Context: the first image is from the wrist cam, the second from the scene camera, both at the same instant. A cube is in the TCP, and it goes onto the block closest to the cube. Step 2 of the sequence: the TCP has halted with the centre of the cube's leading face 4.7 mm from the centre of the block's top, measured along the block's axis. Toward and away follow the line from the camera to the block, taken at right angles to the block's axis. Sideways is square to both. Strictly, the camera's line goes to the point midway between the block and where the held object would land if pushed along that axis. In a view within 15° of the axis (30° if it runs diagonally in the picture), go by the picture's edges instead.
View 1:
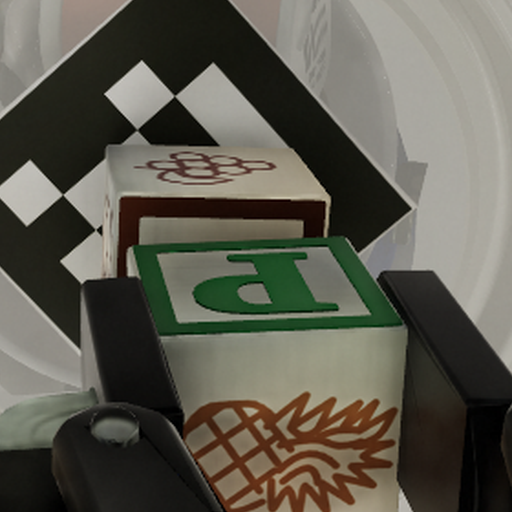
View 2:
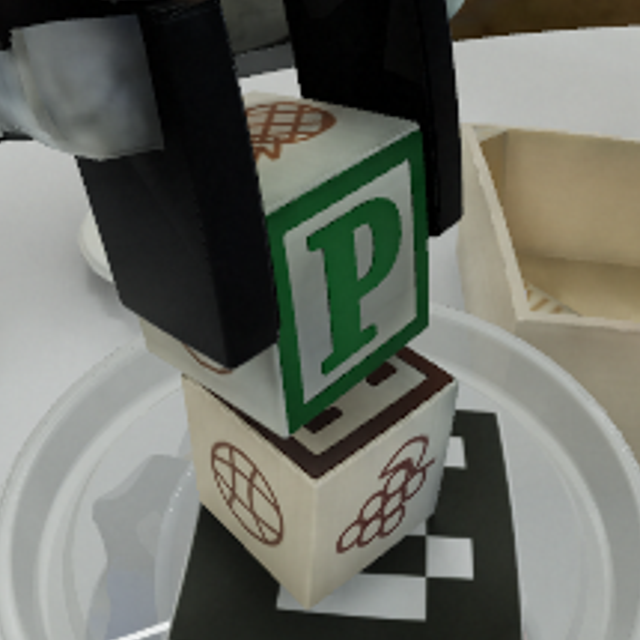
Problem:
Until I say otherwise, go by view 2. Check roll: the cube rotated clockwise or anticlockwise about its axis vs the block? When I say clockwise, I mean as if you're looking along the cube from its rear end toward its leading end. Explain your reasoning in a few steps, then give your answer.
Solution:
Across its leading end, its midline runs from (209, 391) to (353, 291)
Matched to the block, that would run from (205, 389) to (357, 293)
So it's rolled about 3° anticlockwise
=> Anticlockwise
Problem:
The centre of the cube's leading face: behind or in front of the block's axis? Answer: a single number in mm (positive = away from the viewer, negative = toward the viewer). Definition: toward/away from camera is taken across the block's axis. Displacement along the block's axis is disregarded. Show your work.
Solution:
View 2: leading end at (286, 338), block at (319, 372)
View 1: leading end at (235, 339), block at (217, 296)
Let g be the gap along the axis, d the offset away from view 2's camera, and s the offset to the right in view 2
s ≈ -4.6 mm
In view 2 it looks 4.7 mm out along the axis: 0.76 g + 0.64 d + 0.02 s = 4.7
In view 1 it looks 0.3 mm across the axis (right is positive): -0.91 d - 0.43 s = 0.3
Solving: g = 4.8 mm, d = 1.8 mm
=> +1.8
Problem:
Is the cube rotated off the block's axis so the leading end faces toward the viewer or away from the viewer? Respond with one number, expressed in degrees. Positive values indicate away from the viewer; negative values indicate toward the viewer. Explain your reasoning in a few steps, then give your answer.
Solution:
Leading end at (286, 338)
20 mm back along its center line: (266, 209)
If it were straight, that would be at (277, 210)
The difference has a component of 1.8 px away from the viewer
At about 3.73 px/mm, that's 1.8 / 3.73 = 0.5 mm
Its rear end leans asin(0.5 / 20) = 1° that way, so its leading end points toward the viewer
=> -1
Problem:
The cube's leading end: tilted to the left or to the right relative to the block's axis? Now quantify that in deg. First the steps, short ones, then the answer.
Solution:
Leading end at (286, 338)
20 mm back along its center line: (266, 209)
If it were straight, that would be at (277, 210)
The difference has a component of 11.0 px to the left
At about 7.9 px/mm, that's 11.0 / 7.9 = 1.4 mm
Its rear end leans asin(1.4 / 20) = 4° that way, so its leading end points to the right
=> Right, 4°
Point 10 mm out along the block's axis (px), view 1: (226, 321)
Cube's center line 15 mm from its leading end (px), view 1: (255, 389)
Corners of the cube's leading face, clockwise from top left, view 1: (126, 242), (348, 233), (338, 430), (128, 439)
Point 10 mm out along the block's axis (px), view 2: (319, 314)
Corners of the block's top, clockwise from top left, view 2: (176, 370), (320, 288), (463, 377), (314, 486)
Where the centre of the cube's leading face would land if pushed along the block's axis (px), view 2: (287, 364)
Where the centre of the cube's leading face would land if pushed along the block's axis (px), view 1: (231, 327)
